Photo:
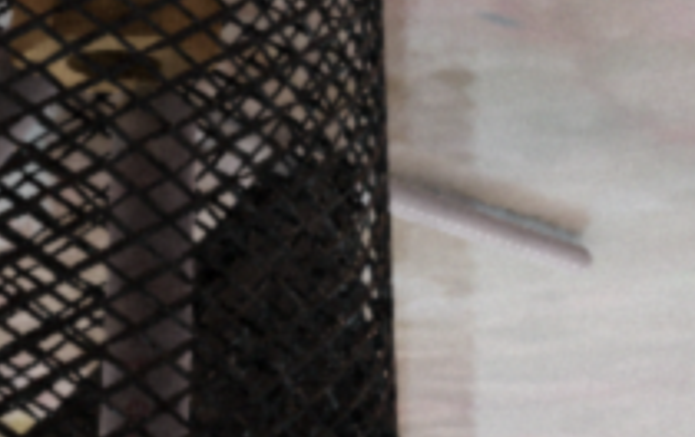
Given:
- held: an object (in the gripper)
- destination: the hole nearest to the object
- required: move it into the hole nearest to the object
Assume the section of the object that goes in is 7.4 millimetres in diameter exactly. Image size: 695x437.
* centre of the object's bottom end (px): (155, 87)
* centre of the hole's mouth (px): (114, 64)
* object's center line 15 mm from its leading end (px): (150, 239)
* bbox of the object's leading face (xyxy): [122, 70, 189, 103]
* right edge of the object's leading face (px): (189, 88)
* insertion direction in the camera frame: [0.03, -0.97, 0.22]
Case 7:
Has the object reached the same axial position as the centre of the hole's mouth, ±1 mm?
yes
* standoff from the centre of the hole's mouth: 1 mm
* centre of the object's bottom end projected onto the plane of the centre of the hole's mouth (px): (156, 78)
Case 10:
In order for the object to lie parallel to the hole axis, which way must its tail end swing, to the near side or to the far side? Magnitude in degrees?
12° to the far side
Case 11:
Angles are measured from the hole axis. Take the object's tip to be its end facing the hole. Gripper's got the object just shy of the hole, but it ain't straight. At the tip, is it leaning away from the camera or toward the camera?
Away
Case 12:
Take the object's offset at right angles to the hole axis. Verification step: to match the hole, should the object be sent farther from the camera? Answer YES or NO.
NO
